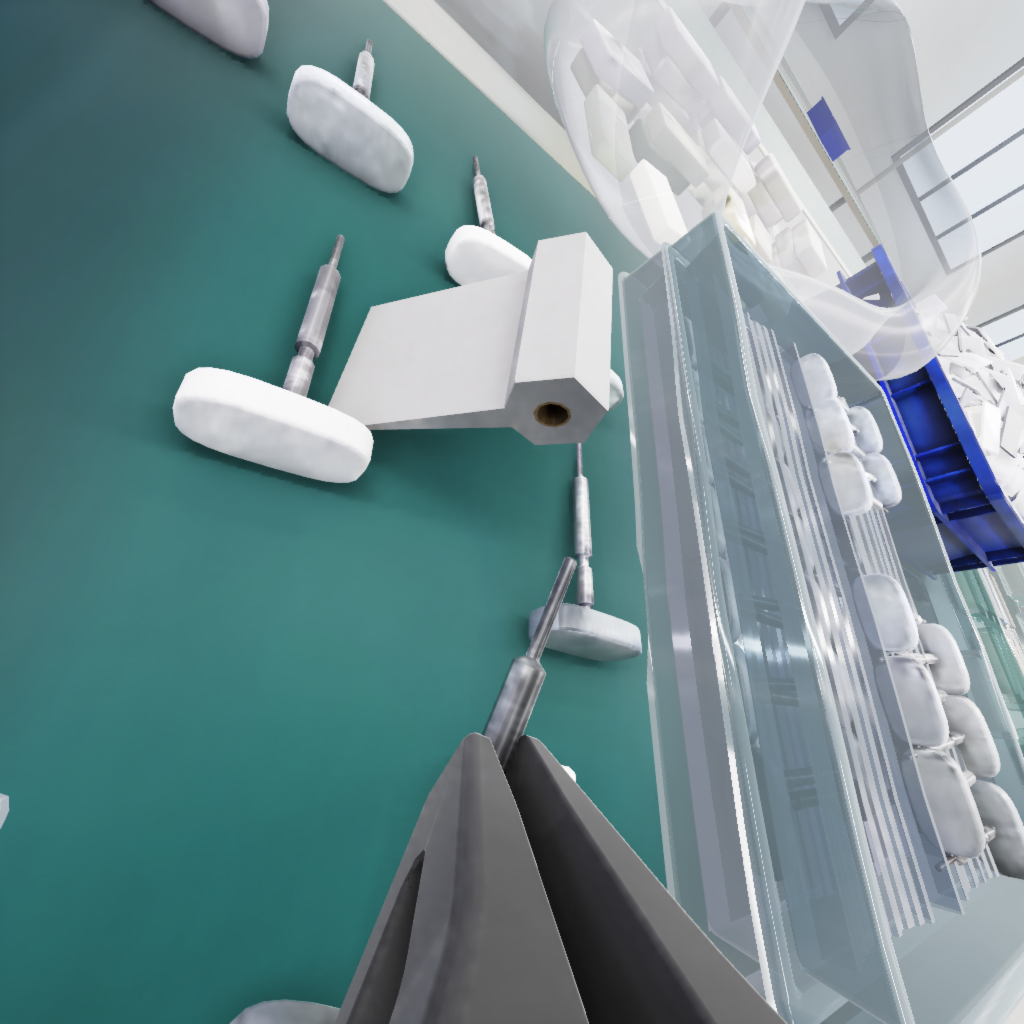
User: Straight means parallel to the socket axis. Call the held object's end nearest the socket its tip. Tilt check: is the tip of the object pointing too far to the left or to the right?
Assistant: right
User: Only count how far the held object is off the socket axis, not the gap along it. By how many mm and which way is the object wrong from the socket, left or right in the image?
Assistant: 6.1 mm right
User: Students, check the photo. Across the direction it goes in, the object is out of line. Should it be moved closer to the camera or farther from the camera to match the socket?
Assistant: Farther
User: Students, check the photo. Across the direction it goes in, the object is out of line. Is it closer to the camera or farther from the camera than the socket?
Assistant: Closer
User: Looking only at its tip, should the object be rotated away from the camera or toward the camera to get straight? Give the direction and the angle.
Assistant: Away from the camera, 8.8°
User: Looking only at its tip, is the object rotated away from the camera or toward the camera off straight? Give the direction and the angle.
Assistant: Toward the camera, 8.8°
